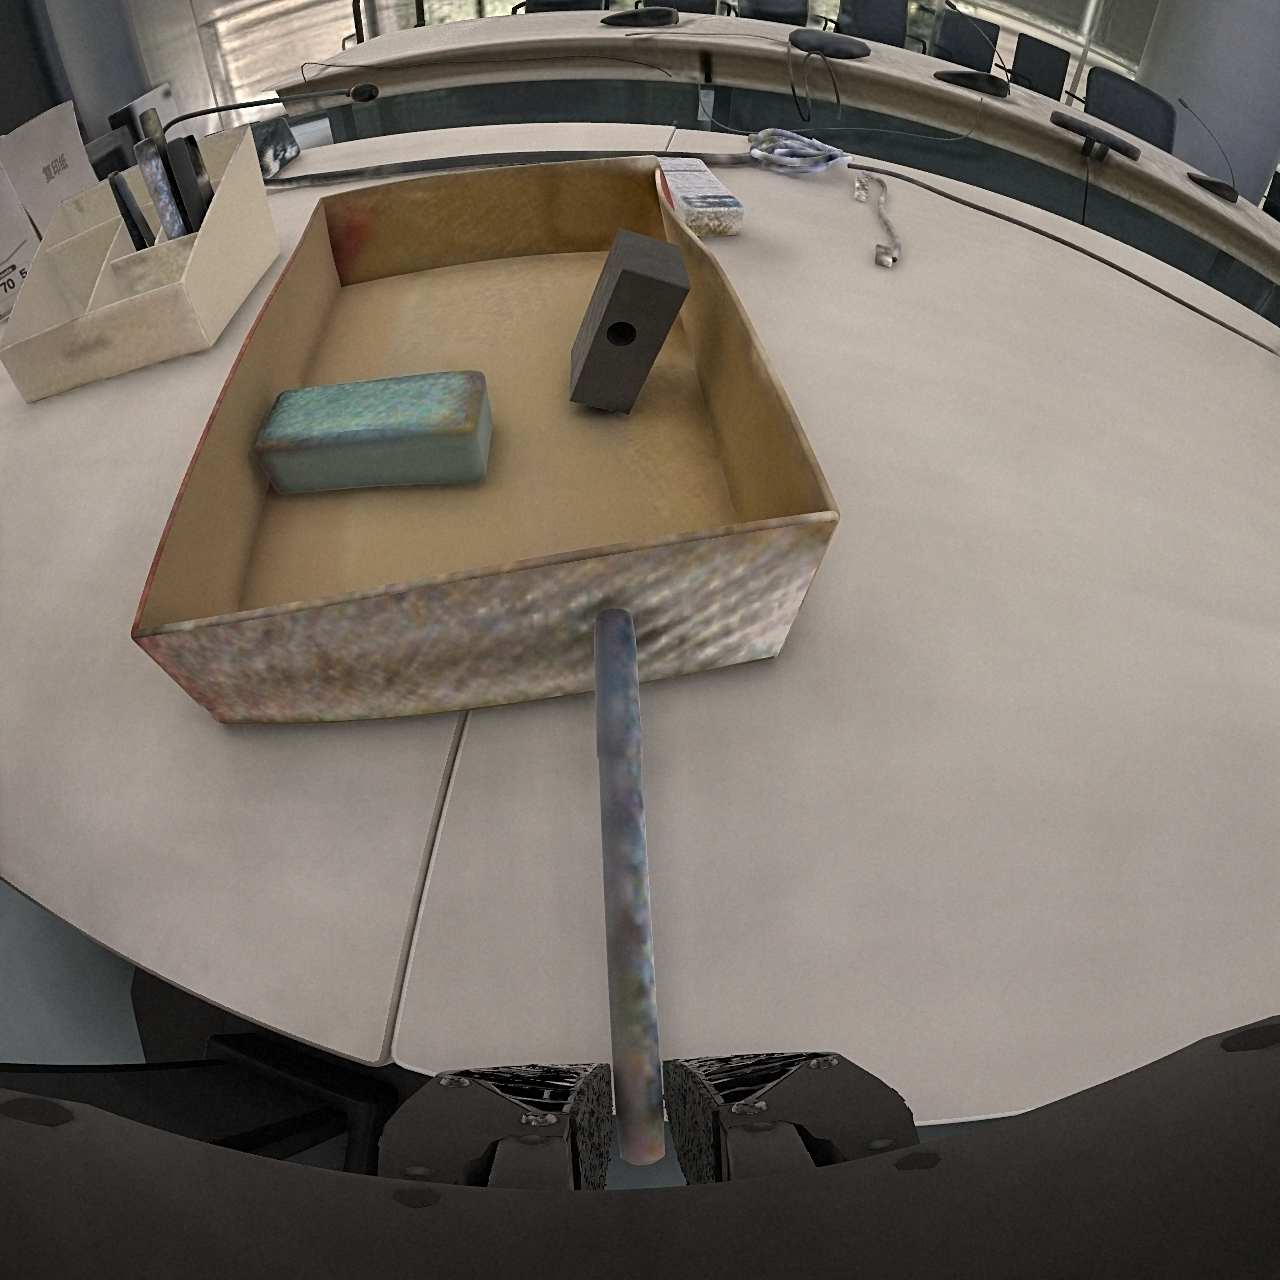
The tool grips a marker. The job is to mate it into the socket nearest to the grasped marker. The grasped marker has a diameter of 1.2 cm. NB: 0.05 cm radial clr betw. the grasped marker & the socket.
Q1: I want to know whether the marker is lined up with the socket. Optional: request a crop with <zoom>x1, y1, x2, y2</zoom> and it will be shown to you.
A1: <zoom>320, 260, 930, 870</zoom>
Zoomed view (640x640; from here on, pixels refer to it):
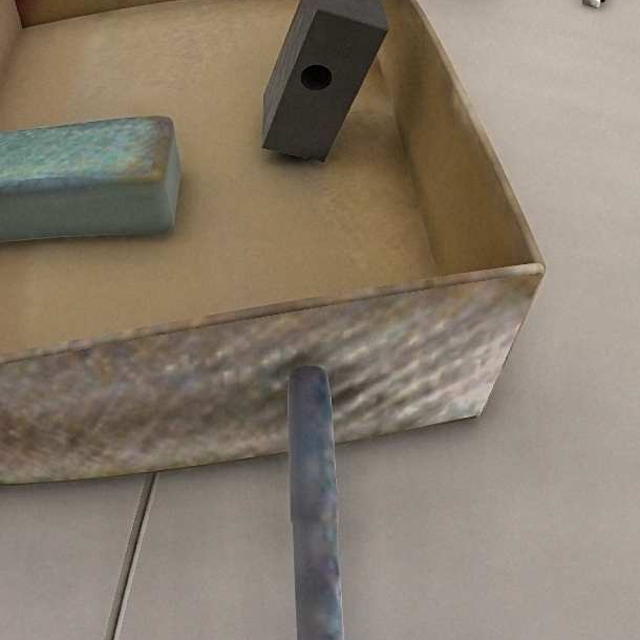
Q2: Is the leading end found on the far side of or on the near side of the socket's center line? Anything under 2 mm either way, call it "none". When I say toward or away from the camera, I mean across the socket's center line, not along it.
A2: far side
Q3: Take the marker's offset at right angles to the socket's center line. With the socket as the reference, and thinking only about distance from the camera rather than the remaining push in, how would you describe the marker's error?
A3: Further from the camera than the target
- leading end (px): [308, 373]
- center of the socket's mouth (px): [316, 77]
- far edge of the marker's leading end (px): [309, 383]
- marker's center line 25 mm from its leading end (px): [311, 454]
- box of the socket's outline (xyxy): [300, 64, 332, 90]
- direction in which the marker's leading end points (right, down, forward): [-0.06, -0.86, 0.51]
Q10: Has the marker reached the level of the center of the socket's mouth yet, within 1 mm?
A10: no
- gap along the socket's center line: 140.1 mm
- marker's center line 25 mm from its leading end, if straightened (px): [311, 454]
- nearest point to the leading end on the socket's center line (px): [335, 363]
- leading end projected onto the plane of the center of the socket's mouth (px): [297, 86]
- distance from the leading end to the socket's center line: 8.8 mm
